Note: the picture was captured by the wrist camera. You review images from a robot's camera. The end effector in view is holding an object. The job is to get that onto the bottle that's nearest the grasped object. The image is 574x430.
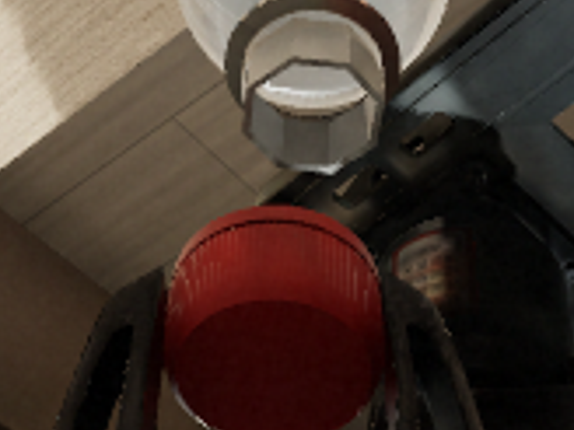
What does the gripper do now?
Swing the object's back end 4° away from the camera, pivoting on its leading end. Shift the object 5 mm right and 8 mm towards the camera. Then guide it straight on.
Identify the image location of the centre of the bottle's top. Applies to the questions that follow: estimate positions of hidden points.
(312, 117)
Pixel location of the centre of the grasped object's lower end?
(275, 289)
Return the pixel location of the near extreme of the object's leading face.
(277, 204)
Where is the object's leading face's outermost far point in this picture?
(274, 366)
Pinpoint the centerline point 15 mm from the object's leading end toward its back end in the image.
(273, 364)
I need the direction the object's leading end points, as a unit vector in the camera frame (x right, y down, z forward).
[0.01, -0.45, 0.89]
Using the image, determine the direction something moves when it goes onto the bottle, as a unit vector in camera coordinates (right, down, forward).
[0.02, -0.52, 0.85]
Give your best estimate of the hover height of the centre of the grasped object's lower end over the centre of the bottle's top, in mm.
34 mm
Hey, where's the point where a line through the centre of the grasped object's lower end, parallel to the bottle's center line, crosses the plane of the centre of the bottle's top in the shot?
(282, 151)
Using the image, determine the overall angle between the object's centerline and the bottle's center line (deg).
5°
